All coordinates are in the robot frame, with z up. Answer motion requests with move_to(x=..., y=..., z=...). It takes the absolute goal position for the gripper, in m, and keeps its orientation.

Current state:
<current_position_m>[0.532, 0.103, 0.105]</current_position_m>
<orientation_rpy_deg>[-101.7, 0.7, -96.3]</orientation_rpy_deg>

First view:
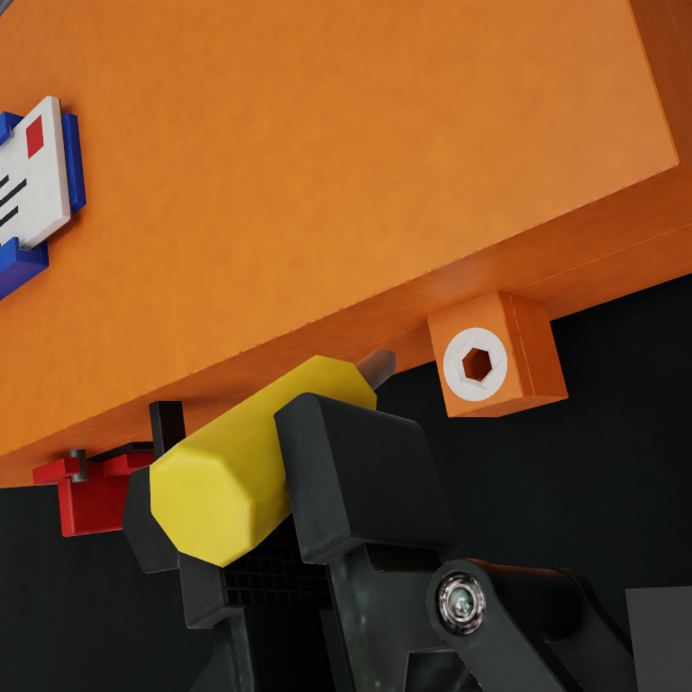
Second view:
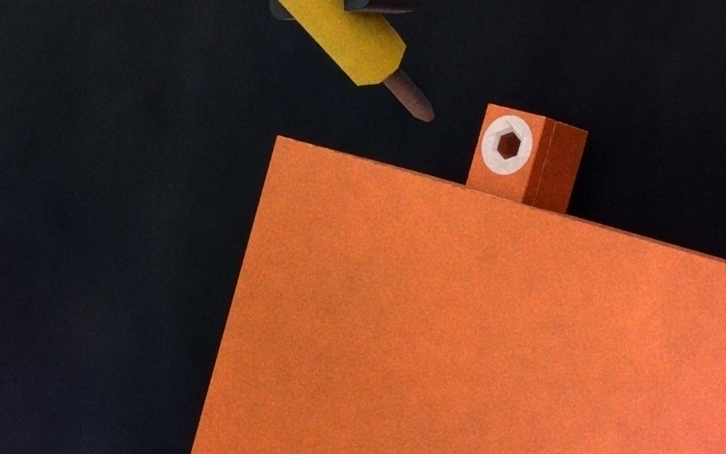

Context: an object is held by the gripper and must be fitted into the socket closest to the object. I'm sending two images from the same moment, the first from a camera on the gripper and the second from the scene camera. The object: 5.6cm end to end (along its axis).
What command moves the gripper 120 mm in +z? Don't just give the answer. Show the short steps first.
Now at [0.532, 0.103, 0.105]
Move by [0.000, 0.000, 0.120]
x: 0.532 + 0.000 = 0.532
y: 0.103 + 0.000 = 0.103
z: 0.105 + 0.120 = 0.225
Final answer: move_to(x=0.532, y=0.103, z=0.225)
